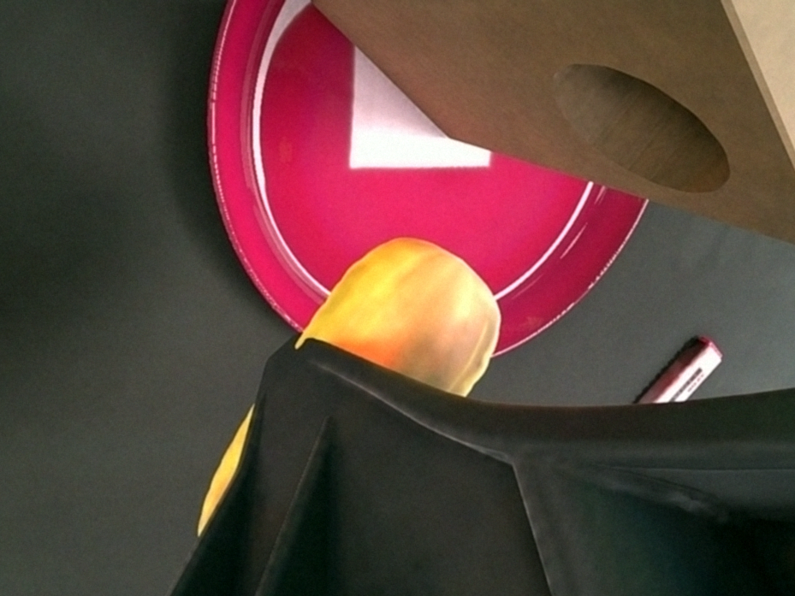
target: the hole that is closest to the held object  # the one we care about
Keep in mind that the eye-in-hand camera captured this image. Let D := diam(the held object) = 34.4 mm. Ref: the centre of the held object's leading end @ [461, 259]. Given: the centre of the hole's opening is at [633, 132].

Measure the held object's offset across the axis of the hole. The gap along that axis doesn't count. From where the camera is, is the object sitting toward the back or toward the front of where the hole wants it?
front
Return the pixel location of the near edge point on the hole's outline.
[671, 96]
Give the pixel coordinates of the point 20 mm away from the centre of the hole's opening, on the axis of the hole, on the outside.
[565, 218]
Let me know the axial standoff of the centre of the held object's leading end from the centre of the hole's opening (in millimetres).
38.5
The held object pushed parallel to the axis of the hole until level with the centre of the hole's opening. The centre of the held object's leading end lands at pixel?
[590, 91]
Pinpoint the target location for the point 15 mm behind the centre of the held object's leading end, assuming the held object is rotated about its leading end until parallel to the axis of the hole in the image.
[415, 319]
